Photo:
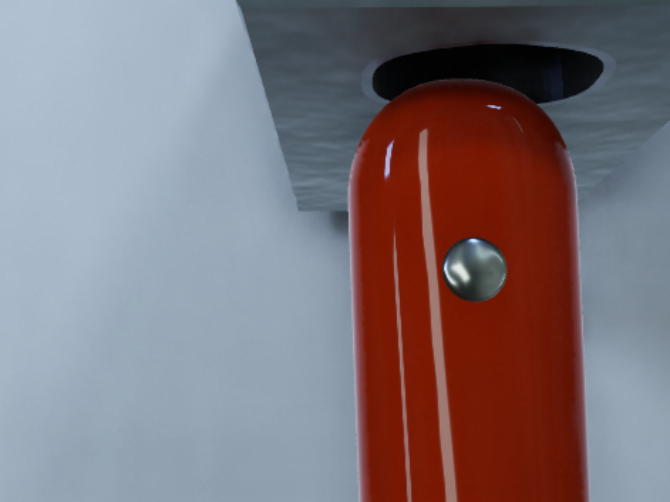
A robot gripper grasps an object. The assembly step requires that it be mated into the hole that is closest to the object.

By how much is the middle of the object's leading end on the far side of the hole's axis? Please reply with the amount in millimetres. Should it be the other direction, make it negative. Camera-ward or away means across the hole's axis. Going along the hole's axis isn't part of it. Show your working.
Leading end at [456, 84], hole at [485, 79]
Gap along the axis ≈ 1.1 mm
Pushed straight in, it lands at [455, 72]
Its miss has a component of 8.5 px closer to the camera
Scale that way ≈ 4.21 px/mm
Offset = 8.5 / 4.21 = 2.0 mm
Answer: -2.0
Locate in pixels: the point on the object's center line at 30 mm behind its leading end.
[470, 460]
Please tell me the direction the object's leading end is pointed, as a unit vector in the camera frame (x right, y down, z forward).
[-0.01, -0.97, 0.25]
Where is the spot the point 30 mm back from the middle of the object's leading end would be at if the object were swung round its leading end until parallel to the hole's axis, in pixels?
[474, 461]
